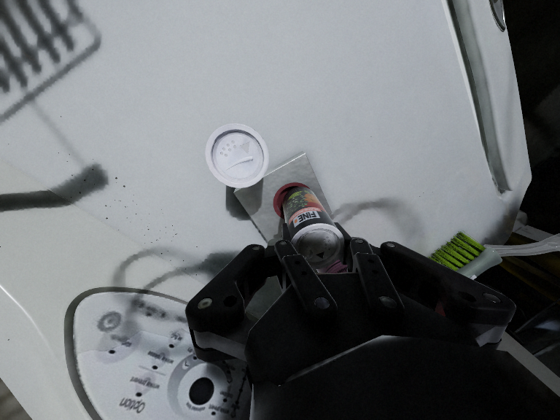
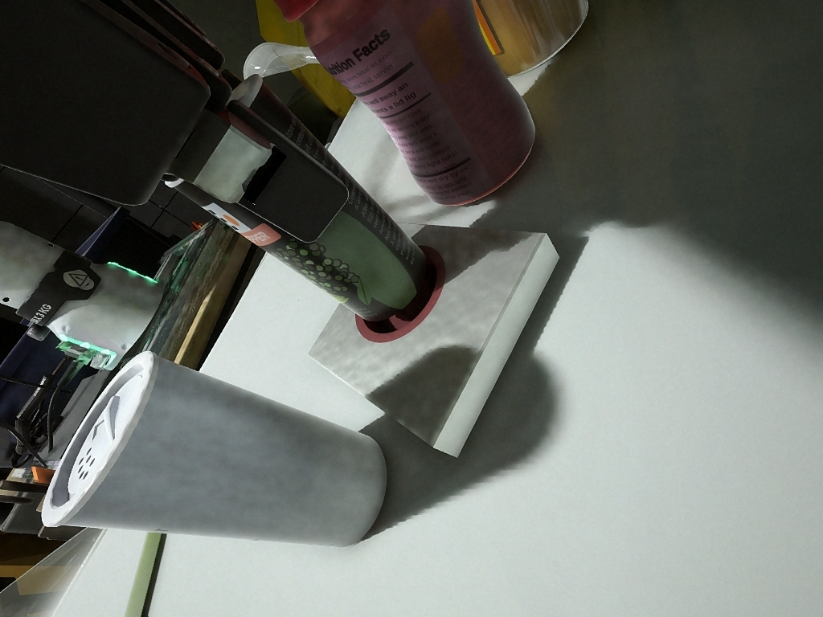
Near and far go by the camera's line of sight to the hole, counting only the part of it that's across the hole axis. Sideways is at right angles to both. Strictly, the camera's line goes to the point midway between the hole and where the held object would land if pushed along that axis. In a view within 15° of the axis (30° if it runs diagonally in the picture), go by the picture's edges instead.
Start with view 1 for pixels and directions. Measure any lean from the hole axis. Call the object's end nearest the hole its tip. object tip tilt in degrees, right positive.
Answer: 2
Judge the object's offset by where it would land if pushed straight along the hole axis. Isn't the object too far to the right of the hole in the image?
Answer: Yes
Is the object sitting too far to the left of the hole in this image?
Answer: No
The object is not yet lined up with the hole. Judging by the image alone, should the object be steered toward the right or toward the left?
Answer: Toward the left
